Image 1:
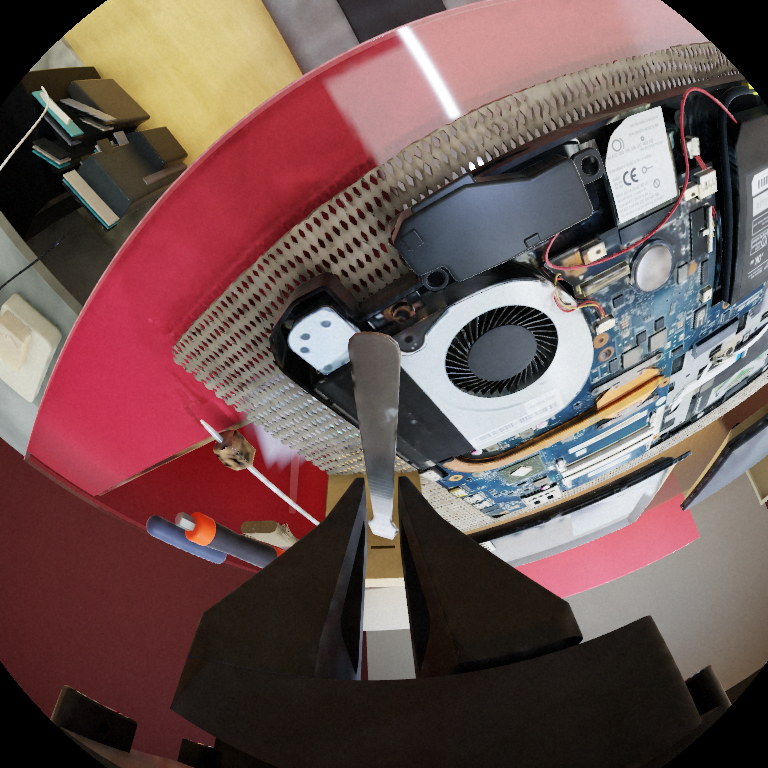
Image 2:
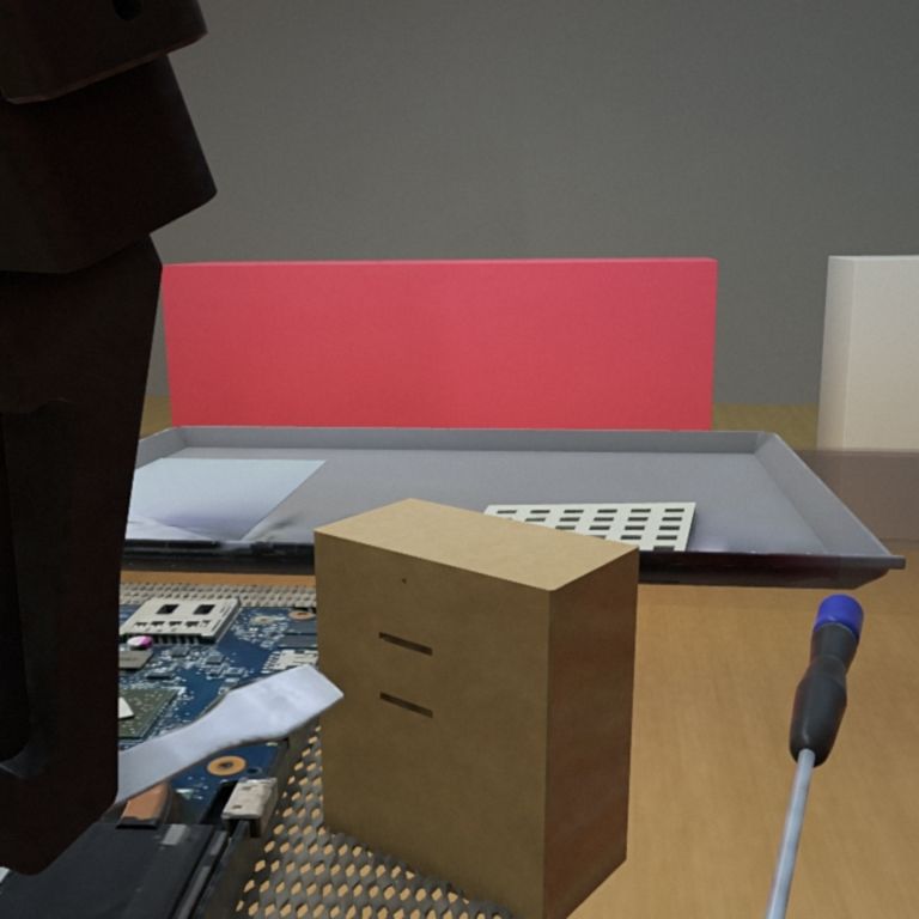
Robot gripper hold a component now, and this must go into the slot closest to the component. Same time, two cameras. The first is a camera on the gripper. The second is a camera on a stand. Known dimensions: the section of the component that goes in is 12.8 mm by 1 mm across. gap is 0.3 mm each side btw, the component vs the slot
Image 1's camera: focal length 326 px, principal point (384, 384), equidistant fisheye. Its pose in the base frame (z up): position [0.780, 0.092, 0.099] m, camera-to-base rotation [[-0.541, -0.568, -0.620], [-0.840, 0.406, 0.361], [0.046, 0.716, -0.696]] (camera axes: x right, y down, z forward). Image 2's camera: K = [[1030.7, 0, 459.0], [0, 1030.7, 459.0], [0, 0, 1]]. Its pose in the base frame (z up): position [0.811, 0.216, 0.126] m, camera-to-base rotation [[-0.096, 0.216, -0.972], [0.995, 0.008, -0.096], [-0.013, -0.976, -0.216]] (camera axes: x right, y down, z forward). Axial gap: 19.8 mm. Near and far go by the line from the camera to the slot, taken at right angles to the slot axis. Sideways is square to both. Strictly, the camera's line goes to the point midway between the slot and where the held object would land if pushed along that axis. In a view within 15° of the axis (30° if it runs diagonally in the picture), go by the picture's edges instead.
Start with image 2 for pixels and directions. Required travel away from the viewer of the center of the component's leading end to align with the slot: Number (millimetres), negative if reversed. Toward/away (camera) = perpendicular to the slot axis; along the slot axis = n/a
-1

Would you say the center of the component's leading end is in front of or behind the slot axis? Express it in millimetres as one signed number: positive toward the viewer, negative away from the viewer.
-1

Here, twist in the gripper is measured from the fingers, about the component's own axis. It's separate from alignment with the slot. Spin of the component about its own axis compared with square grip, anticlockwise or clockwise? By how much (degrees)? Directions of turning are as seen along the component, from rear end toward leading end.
Clockwise, 18°

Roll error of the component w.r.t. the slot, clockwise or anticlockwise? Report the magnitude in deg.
Clockwise, 18°

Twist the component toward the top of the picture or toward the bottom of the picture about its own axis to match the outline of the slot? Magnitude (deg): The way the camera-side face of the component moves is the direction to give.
Up, 18°
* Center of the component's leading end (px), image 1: (383, 536)
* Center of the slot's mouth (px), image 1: (382, 547)
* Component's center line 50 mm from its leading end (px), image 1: (380, 496)
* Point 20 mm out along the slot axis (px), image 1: (382, 536)
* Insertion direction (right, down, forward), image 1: [0.01, 0.70, 0.72]
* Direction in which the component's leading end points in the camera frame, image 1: [0.02, 0.69, 0.72]
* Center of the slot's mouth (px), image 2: (405, 643)
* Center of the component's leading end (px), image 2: (329, 679)
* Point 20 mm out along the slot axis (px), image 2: (330, 679)
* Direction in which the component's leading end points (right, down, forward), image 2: [0.61, -0.17, 0.78]
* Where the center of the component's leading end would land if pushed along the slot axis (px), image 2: (402, 643)
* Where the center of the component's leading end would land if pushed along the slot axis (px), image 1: (383, 547)
